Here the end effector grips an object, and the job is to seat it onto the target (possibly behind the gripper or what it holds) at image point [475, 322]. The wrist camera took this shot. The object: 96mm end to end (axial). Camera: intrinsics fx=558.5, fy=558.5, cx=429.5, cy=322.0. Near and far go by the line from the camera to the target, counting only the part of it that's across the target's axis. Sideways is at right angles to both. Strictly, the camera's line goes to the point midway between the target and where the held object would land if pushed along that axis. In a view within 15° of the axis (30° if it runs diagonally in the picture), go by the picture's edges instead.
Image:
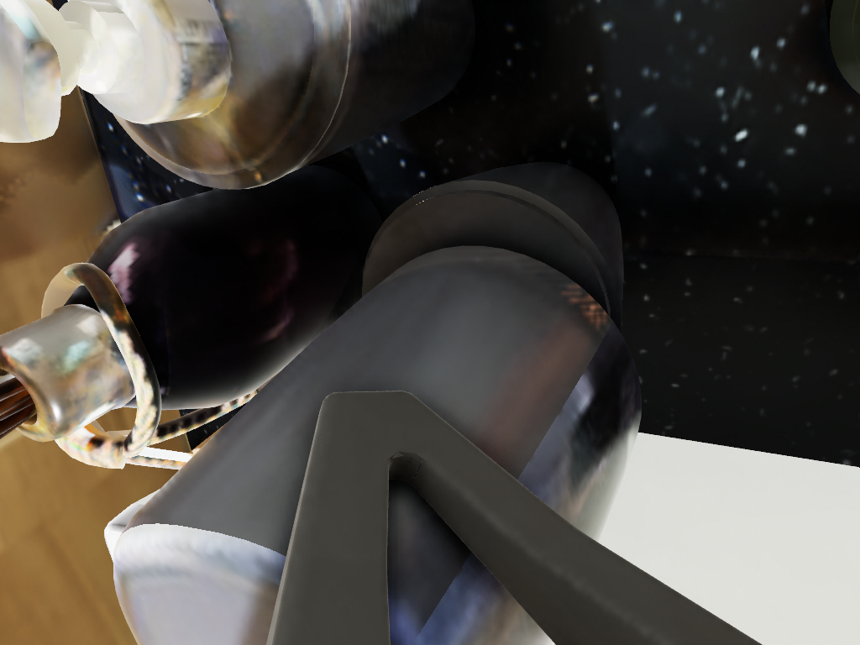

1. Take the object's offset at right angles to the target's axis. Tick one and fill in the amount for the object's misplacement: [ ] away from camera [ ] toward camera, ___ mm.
Away from camera, 10 mm

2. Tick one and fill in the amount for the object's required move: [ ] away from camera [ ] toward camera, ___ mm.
Toward camera, 10 mm

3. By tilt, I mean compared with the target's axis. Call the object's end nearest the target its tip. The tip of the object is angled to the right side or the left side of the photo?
It is angled to the right side.

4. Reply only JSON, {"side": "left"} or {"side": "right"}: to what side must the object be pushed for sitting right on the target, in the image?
{"side": "left"}
